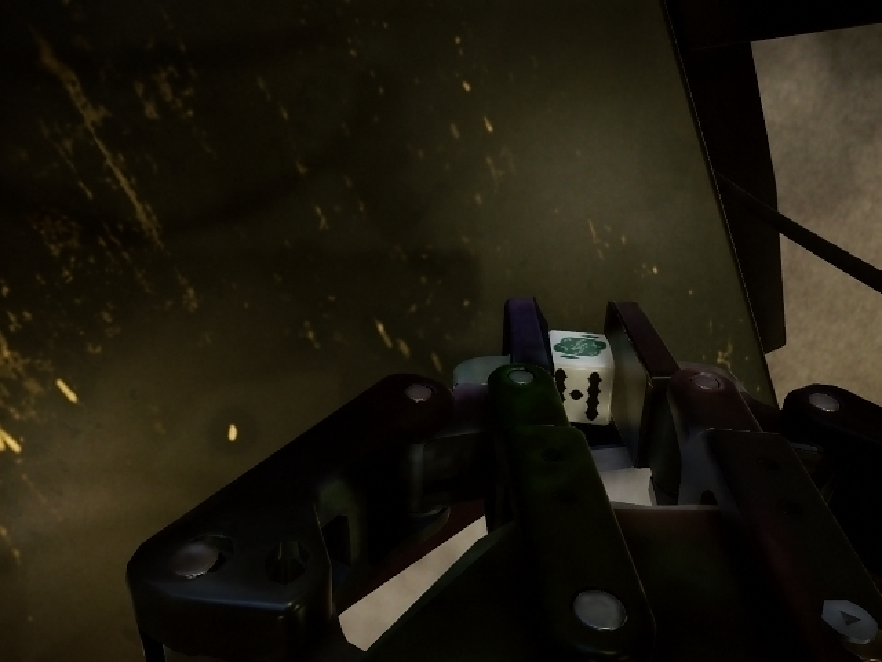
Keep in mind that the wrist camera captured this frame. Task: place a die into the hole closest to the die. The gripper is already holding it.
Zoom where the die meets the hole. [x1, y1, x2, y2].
[510, 310, 690, 490]
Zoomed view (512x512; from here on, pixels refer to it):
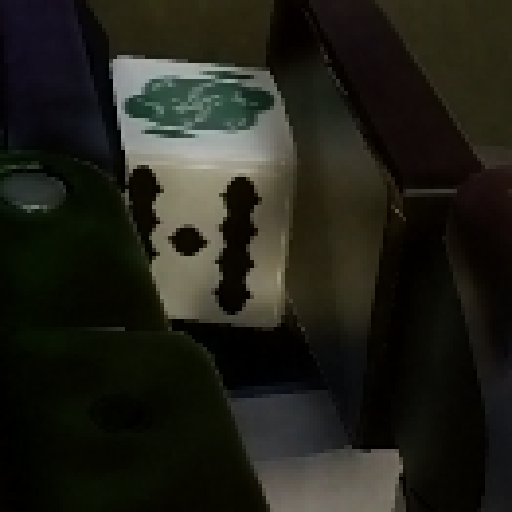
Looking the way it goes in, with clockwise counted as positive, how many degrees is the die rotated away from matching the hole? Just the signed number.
+26
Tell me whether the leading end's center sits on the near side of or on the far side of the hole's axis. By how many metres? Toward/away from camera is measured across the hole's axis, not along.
far side, 0.005 m
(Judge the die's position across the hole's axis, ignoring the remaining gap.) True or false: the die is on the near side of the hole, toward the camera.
False
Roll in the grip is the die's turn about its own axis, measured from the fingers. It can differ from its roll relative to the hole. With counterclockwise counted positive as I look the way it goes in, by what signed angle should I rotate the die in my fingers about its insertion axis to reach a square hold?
11°
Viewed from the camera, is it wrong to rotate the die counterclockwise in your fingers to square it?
No
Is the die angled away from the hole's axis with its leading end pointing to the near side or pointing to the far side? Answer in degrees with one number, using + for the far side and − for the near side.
10
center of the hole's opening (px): [179, 344]
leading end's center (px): [186, 271]
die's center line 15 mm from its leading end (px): [201, 114]
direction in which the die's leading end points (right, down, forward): [0.01, 0.89, 0.46]
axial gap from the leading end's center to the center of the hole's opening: 0.005 m
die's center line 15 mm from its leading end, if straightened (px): [198, 101]
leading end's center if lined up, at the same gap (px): [183, 293]
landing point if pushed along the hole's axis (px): [183, 321]
